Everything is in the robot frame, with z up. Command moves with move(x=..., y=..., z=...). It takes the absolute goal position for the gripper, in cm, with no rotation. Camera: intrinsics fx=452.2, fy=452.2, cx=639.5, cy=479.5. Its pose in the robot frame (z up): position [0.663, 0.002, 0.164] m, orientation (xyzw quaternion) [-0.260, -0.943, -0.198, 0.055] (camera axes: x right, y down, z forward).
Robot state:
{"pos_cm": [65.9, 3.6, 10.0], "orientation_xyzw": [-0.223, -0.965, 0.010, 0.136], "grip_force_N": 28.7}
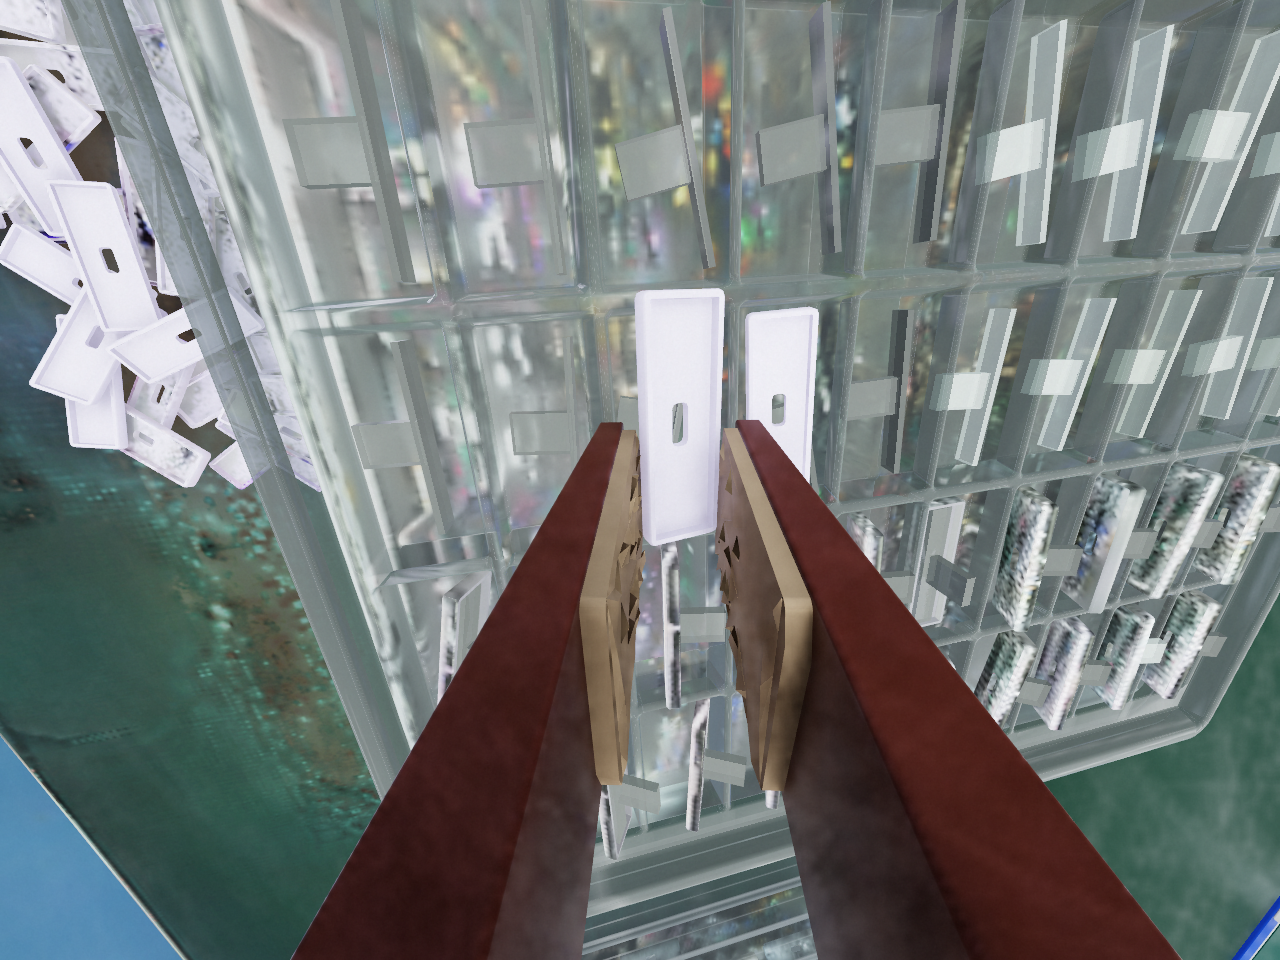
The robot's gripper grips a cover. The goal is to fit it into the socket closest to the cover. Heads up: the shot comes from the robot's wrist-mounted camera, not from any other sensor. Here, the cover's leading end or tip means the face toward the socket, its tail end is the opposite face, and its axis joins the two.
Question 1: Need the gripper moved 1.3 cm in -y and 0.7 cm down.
move(x=65.9, y=2.3, z=9.3)
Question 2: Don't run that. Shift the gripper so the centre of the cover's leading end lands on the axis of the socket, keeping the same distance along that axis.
move(x=65.8, y=4.1, z=10.0)
